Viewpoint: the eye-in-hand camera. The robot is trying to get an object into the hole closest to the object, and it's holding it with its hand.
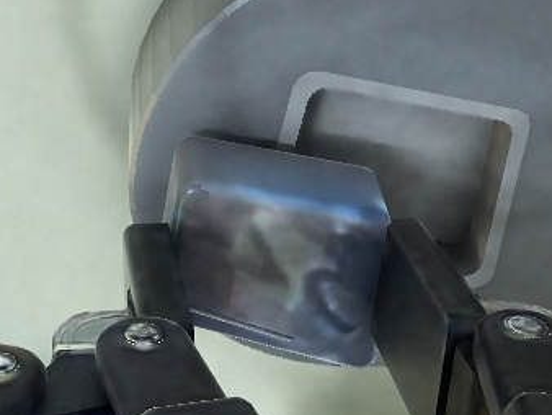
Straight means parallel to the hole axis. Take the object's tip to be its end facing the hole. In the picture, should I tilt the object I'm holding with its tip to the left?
No
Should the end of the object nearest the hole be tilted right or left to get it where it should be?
right
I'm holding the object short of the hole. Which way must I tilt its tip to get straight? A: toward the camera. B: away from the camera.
A
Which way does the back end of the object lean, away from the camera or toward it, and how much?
Toward the camera, 3 degrees.
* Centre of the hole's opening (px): [400, 189]
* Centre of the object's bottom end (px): [273, 229]
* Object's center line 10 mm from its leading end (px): [280, 264]
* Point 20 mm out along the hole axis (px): [423, 264]
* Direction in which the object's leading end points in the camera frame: [0.01, -0.63, 0.78]
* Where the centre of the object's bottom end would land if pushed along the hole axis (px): [270, 212]
